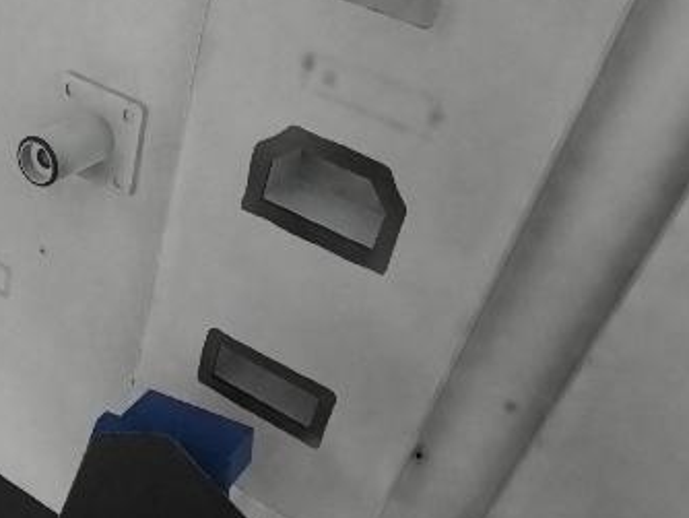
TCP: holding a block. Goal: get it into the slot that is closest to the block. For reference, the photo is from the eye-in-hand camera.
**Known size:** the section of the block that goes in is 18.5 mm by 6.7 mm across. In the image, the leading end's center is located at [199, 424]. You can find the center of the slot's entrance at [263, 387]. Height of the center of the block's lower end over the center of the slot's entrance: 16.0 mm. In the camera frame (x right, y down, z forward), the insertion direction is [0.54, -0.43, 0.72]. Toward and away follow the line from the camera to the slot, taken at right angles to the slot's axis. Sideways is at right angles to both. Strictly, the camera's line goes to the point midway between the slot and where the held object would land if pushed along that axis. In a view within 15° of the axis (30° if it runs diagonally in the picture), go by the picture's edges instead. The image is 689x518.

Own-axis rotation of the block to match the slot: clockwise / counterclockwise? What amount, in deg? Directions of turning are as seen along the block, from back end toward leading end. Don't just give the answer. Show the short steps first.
Across its leading end, its midline runs from [149, 404] to [252, 445]
Matched to the slot, that would run from [150, 396] to [251, 453]
So it's rolled about 11° counterclockwise
So: Clockwise, 11 degrees
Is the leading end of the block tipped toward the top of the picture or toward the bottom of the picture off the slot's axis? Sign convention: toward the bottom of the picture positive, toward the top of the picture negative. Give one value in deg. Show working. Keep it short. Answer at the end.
Leading end at [199, 424]
10 mm back along its center line: [165, 460]
If it were straight, that would be at [163, 459]
The difference has a component of 2.3 px toward the bottom of the picture
At about 6.87 px/mm, that's 2.3 / 6.87 = 0.3 mm
Its back end leans asin(0.3 / 10) = 2° that way, so its leading end points toward the top of the picture
So: -2
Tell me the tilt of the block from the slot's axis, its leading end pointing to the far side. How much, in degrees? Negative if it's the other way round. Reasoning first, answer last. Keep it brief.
If it were straight, the block would be seen about 47° from end-on
It's seen about 47° from end-on
Its back end leans 47 - 47 = 0°
So: 0
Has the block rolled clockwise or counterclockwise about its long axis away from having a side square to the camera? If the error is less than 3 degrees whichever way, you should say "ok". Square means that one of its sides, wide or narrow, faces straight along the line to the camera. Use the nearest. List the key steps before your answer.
Across its leading end, its midline runs from [149, 404] to [252, 445]
Square to the camera, that would run from [156, 383] to [243, 465]
So it's rolled about 31° counterclockwise
So: Counterclockwise
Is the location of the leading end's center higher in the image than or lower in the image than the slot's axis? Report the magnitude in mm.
Higher, 2.9 mm
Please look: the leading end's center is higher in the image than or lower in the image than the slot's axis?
Higher
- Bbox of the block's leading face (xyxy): [149, 388, 254, 462]
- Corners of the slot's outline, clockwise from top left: [219, 343], [319, 398], [307, 431], [210, 376]
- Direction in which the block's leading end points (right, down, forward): [0.51, -0.45, 0.73]
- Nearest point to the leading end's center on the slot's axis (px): [213, 437]
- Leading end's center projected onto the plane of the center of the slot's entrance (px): [249, 375]
